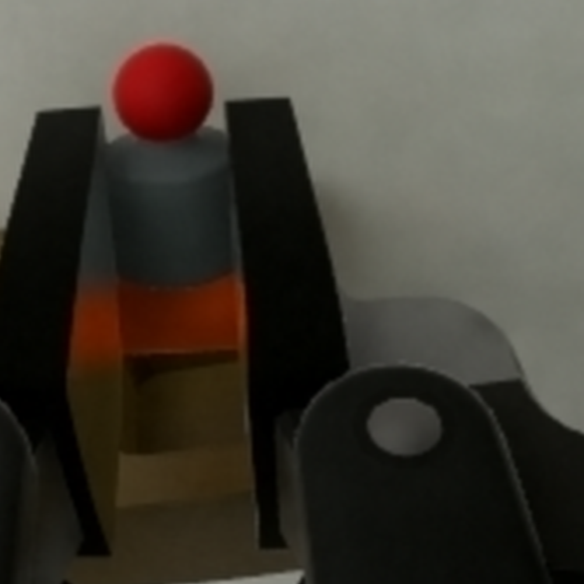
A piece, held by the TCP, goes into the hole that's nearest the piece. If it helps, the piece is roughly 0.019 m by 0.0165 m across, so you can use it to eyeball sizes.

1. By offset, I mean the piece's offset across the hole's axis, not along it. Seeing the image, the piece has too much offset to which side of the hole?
The right
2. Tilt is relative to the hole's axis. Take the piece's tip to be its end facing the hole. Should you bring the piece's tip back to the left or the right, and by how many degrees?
The right, 8°
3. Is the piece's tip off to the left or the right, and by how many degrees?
The left, 8°
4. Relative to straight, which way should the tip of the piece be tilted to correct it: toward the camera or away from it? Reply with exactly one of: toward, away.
away
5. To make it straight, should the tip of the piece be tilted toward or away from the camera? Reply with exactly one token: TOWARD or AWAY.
AWAY
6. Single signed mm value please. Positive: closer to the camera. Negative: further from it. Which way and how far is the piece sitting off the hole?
5.3
